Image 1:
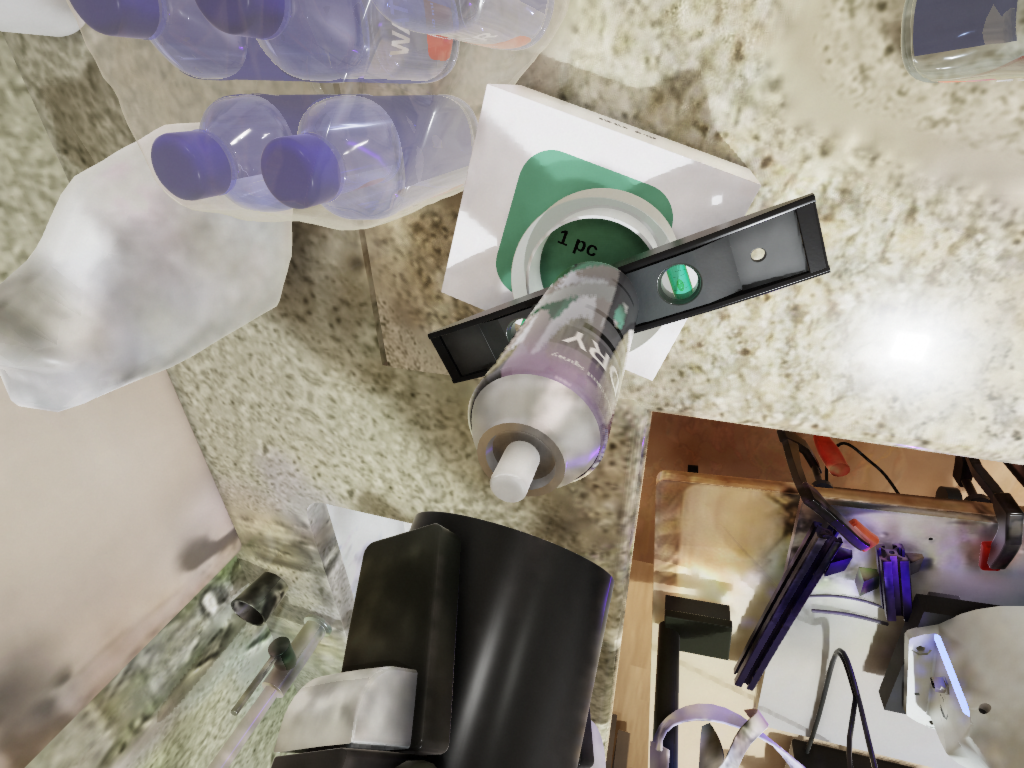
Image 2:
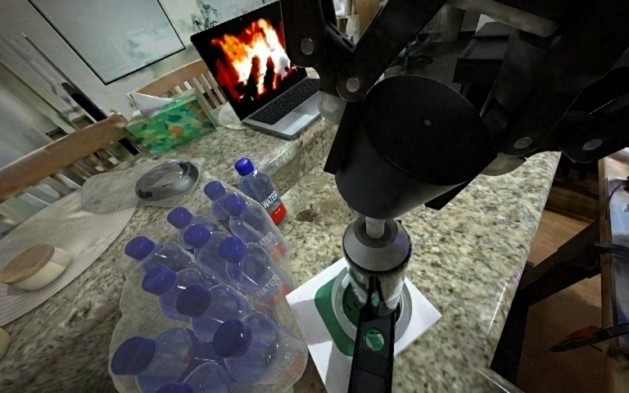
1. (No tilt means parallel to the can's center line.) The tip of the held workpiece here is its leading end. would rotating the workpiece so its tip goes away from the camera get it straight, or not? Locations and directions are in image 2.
no
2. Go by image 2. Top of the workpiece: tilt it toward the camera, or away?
Away
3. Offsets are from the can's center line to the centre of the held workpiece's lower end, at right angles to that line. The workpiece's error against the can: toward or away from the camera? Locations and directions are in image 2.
Away
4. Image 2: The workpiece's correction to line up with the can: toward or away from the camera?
Toward
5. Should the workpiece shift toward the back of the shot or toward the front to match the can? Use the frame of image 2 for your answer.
Toward the front
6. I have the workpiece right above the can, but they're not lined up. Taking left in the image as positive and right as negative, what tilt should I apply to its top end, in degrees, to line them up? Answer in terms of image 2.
23°
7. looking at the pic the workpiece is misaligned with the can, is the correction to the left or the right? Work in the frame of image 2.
to the left
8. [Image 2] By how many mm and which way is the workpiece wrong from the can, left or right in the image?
1 mm right
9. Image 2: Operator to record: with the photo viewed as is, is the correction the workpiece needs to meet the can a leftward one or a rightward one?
Leftward
